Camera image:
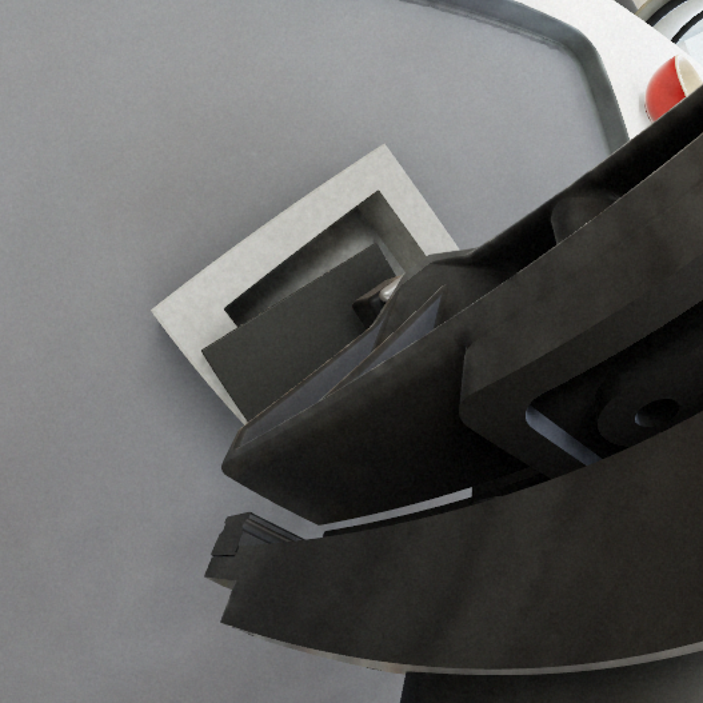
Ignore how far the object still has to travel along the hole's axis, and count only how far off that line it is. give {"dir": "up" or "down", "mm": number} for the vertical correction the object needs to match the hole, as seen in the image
{"dir": "up", "mm": 19}
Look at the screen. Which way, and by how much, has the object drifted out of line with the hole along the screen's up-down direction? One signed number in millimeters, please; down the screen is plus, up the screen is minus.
+19 mm
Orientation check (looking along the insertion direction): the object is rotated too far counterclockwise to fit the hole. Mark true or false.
False
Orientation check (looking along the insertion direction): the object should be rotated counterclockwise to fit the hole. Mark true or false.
True
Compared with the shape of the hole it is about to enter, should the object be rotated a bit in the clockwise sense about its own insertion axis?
No
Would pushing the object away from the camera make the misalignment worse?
No
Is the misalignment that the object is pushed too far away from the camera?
No
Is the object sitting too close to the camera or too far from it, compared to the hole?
Too close
